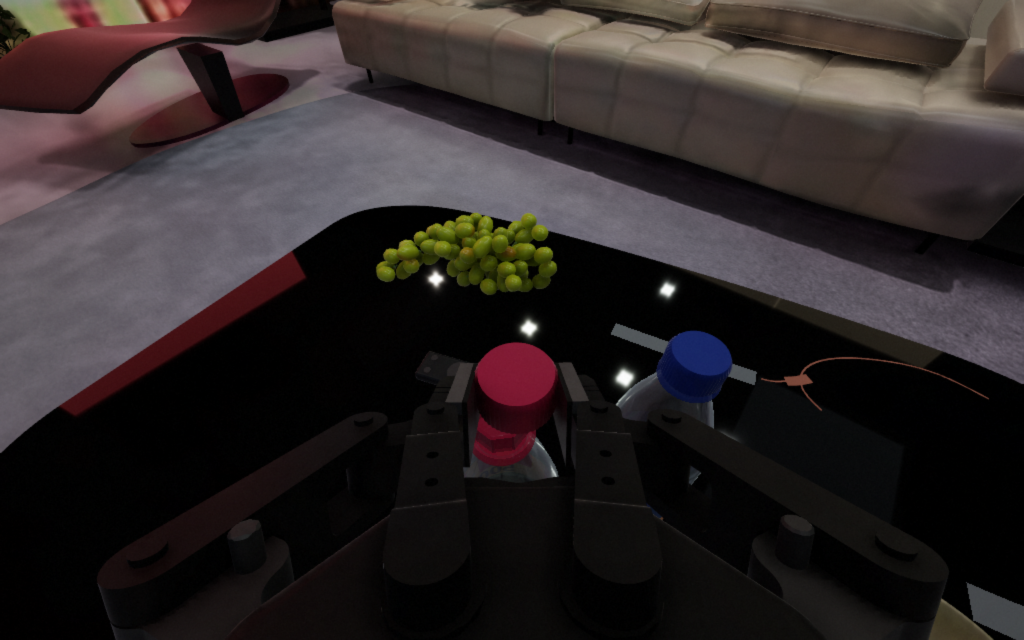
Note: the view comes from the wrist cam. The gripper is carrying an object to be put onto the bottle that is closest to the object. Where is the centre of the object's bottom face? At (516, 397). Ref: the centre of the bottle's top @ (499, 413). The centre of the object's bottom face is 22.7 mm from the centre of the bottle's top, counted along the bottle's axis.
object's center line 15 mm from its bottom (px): (516, 373)
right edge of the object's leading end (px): (556, 394)
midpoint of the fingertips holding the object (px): (516, 393)
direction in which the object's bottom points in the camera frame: [0.01, 0.69, 0.73]
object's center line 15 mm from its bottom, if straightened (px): (515, 374)
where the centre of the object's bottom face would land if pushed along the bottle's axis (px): (517, 425)
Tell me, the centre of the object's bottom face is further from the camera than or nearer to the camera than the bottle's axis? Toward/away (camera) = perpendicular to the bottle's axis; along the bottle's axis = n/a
nearer
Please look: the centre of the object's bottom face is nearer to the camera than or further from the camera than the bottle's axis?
nearer
